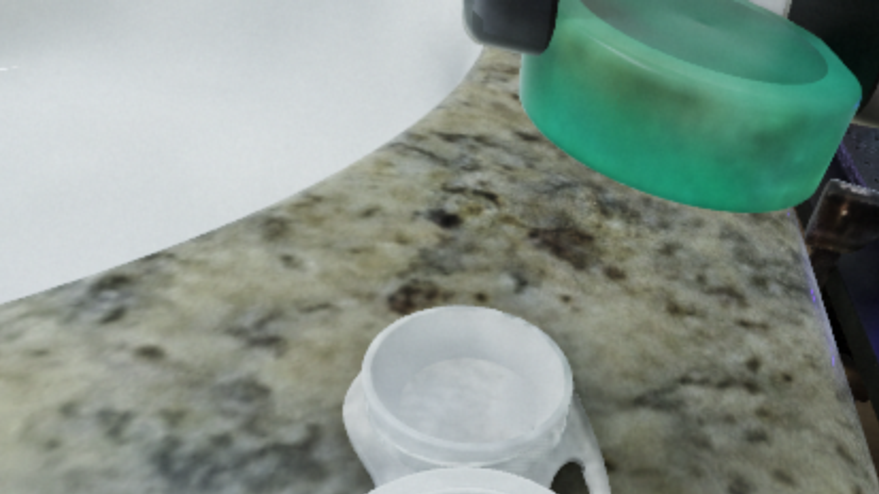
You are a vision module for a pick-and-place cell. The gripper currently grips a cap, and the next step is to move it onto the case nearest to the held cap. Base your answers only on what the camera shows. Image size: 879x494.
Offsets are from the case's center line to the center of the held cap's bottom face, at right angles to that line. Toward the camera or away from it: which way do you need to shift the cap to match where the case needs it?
Toward
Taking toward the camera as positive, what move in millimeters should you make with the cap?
5.0 mm
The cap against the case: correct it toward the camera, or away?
toward the camera
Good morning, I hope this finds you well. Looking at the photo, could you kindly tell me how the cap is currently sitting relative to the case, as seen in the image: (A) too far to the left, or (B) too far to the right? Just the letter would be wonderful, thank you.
B
